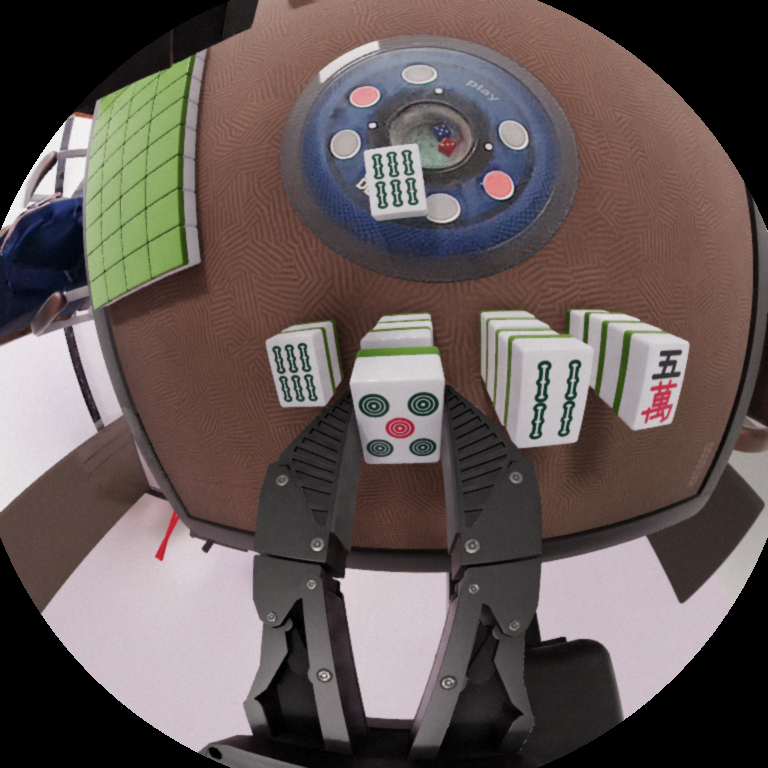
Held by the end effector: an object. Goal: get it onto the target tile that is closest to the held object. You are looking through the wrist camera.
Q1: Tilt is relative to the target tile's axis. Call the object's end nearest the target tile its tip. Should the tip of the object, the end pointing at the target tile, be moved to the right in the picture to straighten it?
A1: Yes

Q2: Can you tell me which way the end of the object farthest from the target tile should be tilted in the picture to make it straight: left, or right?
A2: Left

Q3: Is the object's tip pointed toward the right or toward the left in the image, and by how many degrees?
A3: Toward the left, 6.8°

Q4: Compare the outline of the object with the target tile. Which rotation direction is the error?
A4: Clockwise

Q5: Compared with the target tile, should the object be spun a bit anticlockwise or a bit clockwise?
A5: anticlockwise

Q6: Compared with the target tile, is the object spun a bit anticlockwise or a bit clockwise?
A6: clockwise

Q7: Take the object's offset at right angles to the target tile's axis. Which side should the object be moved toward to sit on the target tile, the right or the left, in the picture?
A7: left

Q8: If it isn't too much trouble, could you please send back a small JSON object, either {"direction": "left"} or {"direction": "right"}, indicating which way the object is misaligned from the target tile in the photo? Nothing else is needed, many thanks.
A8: {"direction": "right"}

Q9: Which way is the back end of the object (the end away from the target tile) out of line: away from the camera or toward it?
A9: Away from the camera
